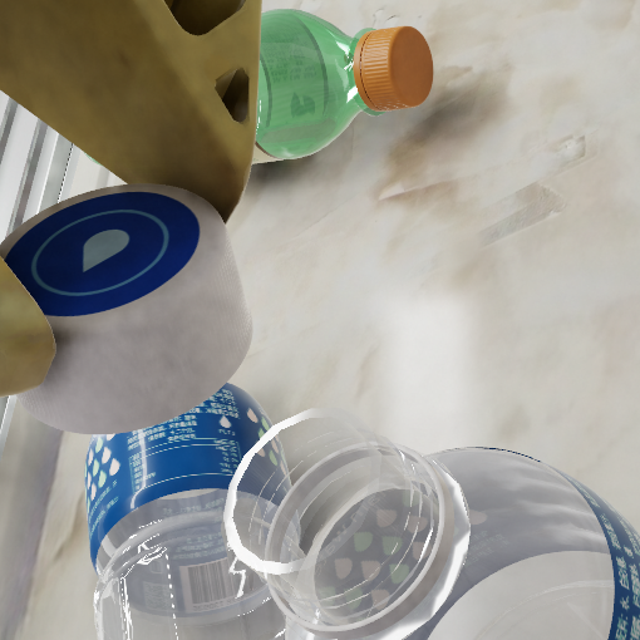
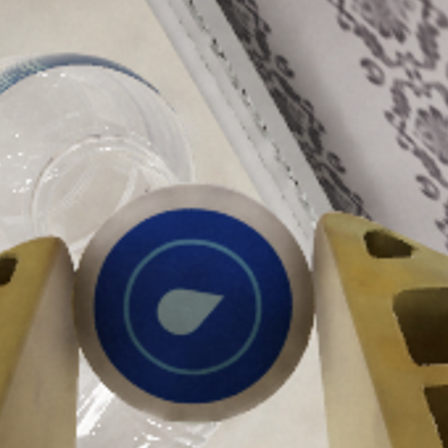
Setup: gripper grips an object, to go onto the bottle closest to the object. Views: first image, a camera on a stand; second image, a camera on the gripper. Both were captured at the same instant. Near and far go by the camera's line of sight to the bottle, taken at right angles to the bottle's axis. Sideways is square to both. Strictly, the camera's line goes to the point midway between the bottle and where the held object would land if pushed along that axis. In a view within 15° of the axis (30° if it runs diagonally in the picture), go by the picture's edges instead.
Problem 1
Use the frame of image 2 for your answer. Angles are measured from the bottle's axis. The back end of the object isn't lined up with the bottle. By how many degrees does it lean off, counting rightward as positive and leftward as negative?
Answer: -22°
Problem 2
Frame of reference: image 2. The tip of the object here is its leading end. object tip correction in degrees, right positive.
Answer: -22
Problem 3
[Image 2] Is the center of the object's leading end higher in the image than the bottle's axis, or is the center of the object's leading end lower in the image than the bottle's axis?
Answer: lower
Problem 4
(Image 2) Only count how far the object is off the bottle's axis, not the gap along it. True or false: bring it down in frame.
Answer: False
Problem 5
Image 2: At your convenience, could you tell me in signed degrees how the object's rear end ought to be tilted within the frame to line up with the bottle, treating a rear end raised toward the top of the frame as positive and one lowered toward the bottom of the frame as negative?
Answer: -10°
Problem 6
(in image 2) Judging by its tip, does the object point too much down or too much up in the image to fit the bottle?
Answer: down
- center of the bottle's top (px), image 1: (299,487)
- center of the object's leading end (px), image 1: (132,348)
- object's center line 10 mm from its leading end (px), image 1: (111,285)
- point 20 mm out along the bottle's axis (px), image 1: (218,416)
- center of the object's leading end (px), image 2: (196,292)
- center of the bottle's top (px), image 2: (125,226)
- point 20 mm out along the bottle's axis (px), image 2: (158,252)
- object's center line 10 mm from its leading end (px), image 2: (193,302)
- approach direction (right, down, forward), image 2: [-0.35, -0.18, 0.92]
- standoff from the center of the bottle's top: 37 mm
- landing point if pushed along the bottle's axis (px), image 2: (127,235)
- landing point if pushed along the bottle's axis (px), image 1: (290,485)
